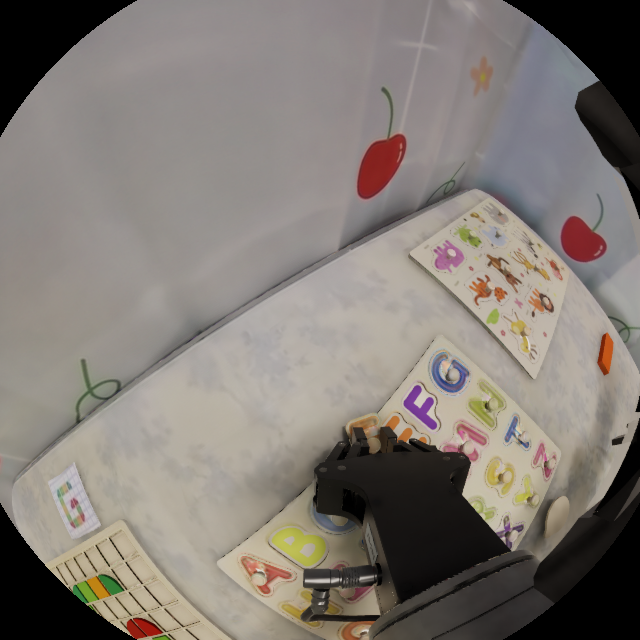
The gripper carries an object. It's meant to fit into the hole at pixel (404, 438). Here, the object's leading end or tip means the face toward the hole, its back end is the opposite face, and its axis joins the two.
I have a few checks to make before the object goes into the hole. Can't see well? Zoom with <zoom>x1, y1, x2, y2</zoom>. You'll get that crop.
<zoom>250, 340, 450, 540</zoom>
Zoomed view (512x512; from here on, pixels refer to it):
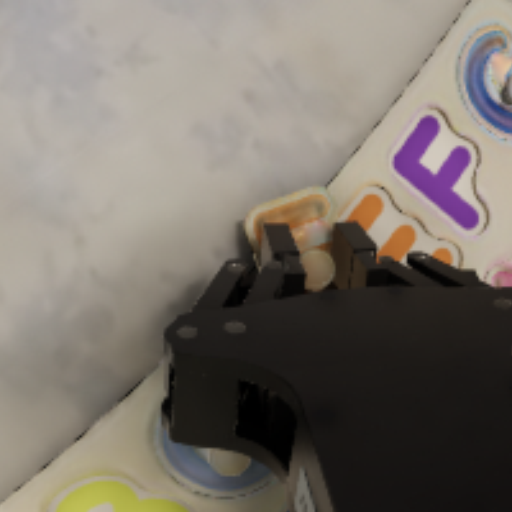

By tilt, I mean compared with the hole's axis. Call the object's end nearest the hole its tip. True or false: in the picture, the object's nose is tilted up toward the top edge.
False

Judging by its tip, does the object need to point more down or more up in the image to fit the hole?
up

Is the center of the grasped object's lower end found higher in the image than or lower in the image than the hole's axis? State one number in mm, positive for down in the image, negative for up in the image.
+0.5

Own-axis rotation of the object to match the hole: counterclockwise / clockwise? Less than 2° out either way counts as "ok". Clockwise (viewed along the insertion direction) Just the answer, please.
counterclockwise

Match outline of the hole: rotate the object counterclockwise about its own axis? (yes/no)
yes

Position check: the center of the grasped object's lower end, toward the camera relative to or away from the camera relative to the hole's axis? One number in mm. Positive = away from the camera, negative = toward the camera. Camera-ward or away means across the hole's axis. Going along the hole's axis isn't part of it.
-31.1

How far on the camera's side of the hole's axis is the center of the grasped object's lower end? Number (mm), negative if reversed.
+31.1

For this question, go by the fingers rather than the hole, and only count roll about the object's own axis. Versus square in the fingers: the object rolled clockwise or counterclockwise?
counterclockwise
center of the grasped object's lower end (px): [309, 263]
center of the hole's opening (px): [395, 252]
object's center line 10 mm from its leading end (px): [316, 259]
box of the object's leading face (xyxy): [237, 180, 379, 348]
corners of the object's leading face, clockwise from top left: [237, 213], [325, 180], [379, 308], [289, 348]
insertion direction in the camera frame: [-0.05, 0.47, 0.88]
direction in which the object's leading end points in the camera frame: [-0.04, 0.54, 0.84]
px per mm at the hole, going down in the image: 2.9
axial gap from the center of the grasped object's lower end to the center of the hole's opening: 6.2 mm
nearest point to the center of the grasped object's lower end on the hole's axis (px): [402, 251]
